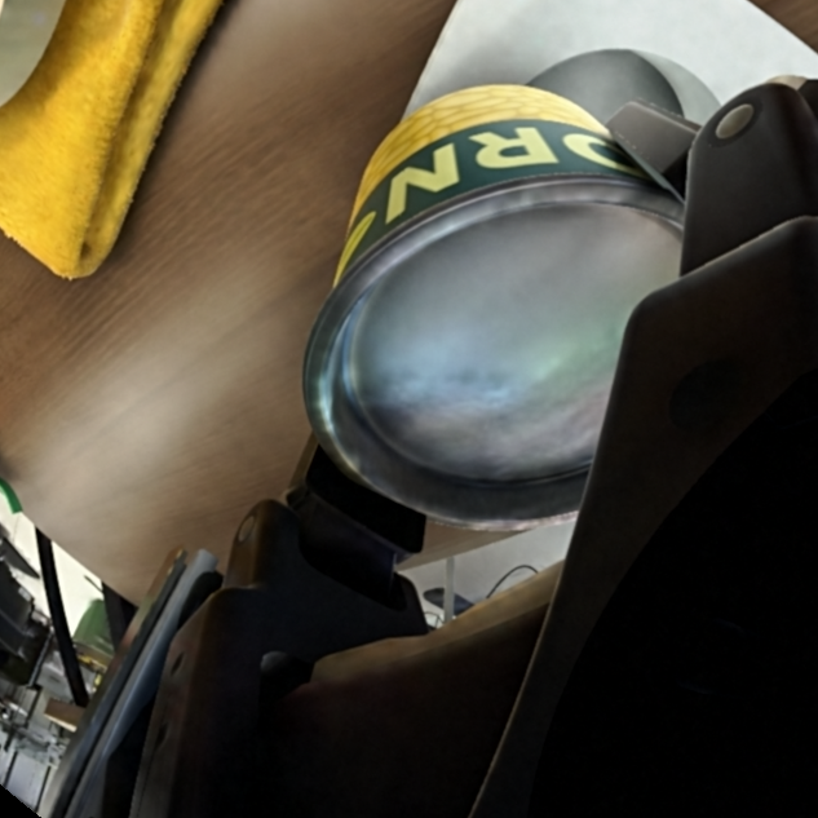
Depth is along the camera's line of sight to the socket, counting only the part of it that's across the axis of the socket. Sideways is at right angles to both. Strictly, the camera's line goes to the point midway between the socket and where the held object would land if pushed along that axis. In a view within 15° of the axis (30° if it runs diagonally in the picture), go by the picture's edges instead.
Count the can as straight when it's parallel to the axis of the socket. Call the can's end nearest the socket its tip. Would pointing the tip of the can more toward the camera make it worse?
Yes
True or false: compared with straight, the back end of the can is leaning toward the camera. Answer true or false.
false
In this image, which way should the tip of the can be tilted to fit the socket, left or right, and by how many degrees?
Right, 2 degrees
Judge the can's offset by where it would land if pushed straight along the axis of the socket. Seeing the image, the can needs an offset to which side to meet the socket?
The right
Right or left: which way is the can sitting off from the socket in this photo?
left
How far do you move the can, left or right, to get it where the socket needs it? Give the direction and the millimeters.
28 mm right
